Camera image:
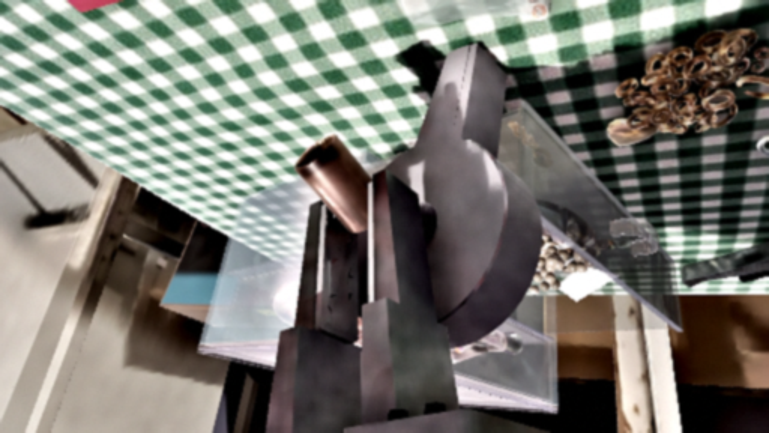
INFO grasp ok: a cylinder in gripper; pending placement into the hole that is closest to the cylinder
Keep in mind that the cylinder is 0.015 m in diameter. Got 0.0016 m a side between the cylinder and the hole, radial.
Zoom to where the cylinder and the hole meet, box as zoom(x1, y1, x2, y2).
zoom(250, 60, 500, 310)
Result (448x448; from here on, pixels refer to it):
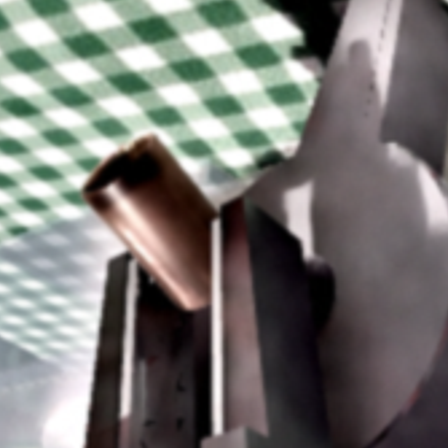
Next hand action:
Tilt the cylinder's back end 19 degrees down in the image and 13 degrees closer to the camera, pivoting on its leading end. Shift the cylinder 2.9 mm up in the image and 6.2 mm closer to the camera. Then push it straight in.
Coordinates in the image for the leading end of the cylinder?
(215, 280)
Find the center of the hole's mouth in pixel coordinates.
(292, 303)
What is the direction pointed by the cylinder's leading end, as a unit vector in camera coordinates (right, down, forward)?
[0.58, 0.70, 0.42]
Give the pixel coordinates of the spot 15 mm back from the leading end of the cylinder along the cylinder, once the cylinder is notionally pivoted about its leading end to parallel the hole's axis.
(148, 243)
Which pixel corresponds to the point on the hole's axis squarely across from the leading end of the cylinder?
(244, 276)
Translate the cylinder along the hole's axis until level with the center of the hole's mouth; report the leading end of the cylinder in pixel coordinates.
(263, 306)
